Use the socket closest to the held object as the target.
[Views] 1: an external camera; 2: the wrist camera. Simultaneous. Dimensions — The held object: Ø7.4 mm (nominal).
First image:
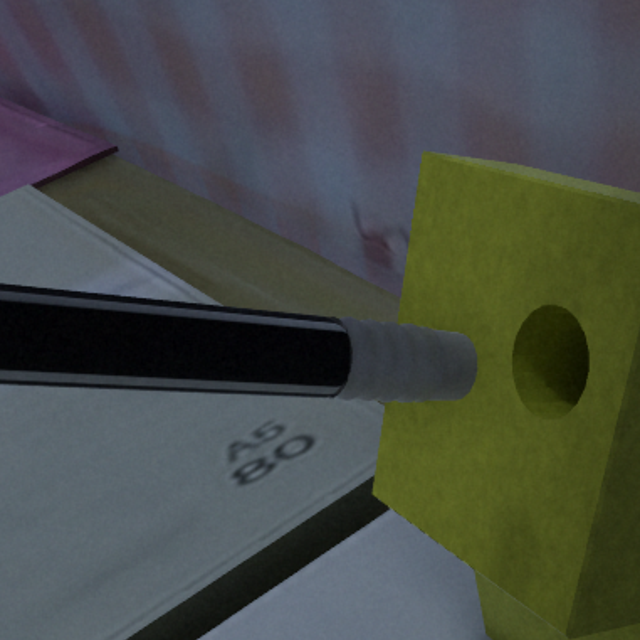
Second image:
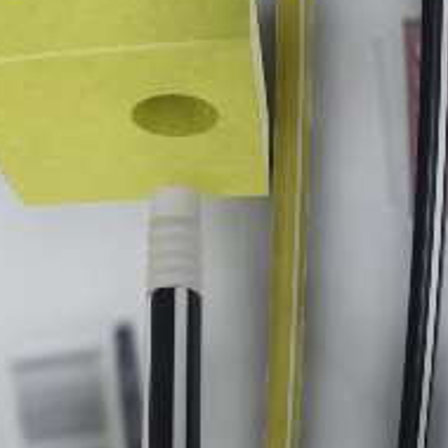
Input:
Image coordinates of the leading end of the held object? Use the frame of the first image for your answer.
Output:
[460, 367]

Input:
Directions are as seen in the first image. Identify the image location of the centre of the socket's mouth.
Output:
[548, 362]

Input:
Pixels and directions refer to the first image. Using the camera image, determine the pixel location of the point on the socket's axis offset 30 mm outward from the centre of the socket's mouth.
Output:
[297, 365]

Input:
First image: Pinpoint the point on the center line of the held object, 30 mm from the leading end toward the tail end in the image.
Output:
[172, 346]

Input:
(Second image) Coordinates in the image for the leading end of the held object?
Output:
[175, 194]

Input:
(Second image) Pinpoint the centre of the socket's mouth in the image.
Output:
[175, 116]

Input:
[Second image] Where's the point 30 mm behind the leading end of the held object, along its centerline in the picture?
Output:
[172, 408]

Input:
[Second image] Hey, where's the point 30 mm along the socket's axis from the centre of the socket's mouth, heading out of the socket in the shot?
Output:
[170, 321]

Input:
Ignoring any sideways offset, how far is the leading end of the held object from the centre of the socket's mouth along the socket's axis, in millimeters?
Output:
11.9 mm

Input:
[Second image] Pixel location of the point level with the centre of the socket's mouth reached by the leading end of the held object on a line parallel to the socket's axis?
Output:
[177, 117]

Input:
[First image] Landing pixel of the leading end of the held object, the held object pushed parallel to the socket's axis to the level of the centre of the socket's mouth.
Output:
[550, 365]

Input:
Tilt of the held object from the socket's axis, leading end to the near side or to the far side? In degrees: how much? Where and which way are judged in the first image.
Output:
Far side, 2°

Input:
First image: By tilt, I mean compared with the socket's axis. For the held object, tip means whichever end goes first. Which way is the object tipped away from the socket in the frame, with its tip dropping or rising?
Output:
dropping

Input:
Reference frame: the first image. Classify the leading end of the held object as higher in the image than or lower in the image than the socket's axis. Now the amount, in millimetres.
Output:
Lower, 0.3 mm

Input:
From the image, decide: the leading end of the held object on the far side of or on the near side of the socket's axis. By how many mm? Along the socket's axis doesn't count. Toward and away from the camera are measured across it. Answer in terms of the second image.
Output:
Far side, 0.2 mm
